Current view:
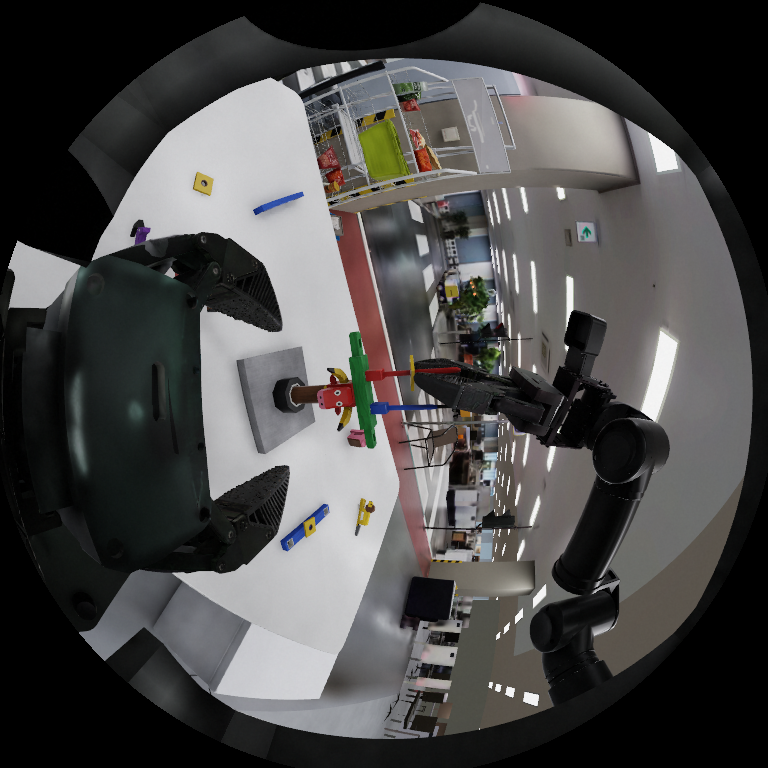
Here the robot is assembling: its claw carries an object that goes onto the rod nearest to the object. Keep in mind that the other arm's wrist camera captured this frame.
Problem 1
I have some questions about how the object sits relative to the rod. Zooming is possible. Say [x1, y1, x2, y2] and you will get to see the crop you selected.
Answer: [350, 320, 450, 420]
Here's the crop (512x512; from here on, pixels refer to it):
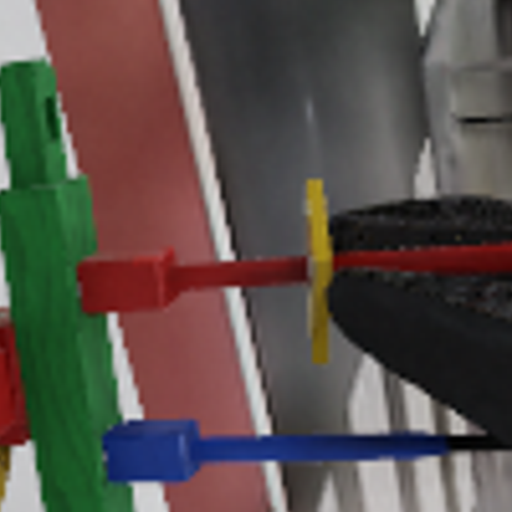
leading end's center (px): [309, 272]
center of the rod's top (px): [170, 278]
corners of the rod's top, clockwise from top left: [157, 257], [175, 246], [183, 299], [165, 312]
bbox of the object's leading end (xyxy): [304, 180, 314, 365]
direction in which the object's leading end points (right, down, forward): [-1.00, 0.03, 0.04]
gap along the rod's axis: 32.0 mm
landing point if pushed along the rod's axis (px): [168, 280]
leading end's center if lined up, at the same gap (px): [311, 270]
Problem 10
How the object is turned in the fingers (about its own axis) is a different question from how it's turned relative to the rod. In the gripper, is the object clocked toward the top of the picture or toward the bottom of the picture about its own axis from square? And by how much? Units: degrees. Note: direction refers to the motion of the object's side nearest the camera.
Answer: down, 19°
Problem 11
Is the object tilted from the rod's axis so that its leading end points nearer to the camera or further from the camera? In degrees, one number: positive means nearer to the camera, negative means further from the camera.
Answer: 18
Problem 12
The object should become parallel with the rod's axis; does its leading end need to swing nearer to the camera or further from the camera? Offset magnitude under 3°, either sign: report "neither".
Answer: further
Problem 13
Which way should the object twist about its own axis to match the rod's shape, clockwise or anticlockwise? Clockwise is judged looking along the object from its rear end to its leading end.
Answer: clockwise
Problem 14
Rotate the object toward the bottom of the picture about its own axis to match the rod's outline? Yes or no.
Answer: no
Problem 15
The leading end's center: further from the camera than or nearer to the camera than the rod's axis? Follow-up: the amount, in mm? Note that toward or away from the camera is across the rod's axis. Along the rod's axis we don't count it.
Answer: Can't tell exactly from this view: probably between 13.0 mm nearer and 1.0 mm further. I'd look again from closer, or from another side.
